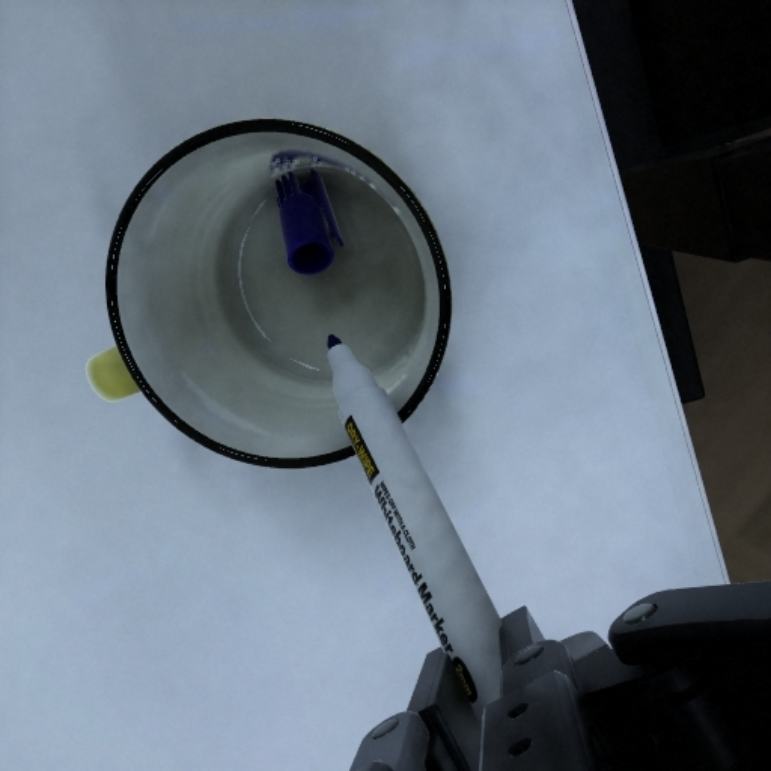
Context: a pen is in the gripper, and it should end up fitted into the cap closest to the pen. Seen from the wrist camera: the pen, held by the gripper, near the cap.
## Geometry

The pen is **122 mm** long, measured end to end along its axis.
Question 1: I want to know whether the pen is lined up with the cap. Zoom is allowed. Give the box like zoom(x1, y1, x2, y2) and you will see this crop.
zoom(190, 160, 430, 400)
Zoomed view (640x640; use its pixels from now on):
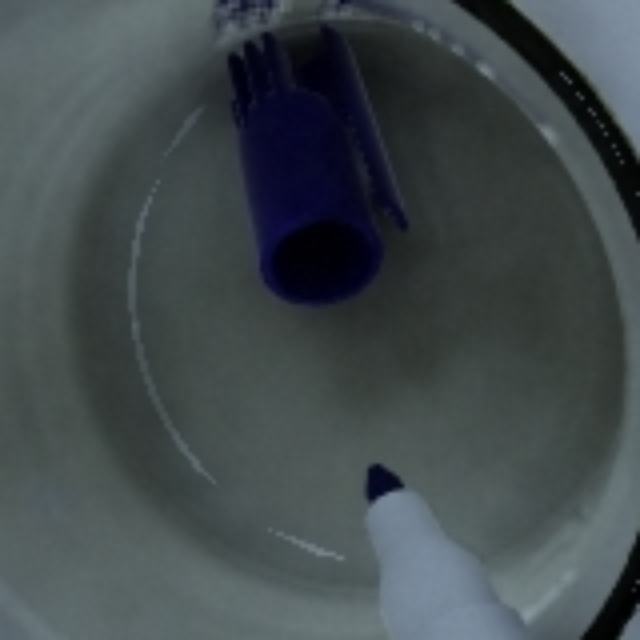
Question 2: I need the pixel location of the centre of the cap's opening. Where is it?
(322, 261)
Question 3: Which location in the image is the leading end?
(373, 467)
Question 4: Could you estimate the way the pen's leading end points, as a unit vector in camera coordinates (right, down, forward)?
[-0.37, -0.73, 0.57]
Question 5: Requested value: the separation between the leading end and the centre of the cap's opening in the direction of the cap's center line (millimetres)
33.3 mm
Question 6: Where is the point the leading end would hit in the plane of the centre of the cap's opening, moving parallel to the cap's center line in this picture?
(325, 272)
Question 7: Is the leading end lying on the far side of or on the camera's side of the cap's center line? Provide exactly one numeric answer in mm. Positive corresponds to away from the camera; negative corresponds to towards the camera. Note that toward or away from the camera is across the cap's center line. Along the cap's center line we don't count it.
+1.9
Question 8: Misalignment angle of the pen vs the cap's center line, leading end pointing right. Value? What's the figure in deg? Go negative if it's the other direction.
-8.5
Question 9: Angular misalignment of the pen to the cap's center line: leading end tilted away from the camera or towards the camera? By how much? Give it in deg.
away, 1.6 degrees
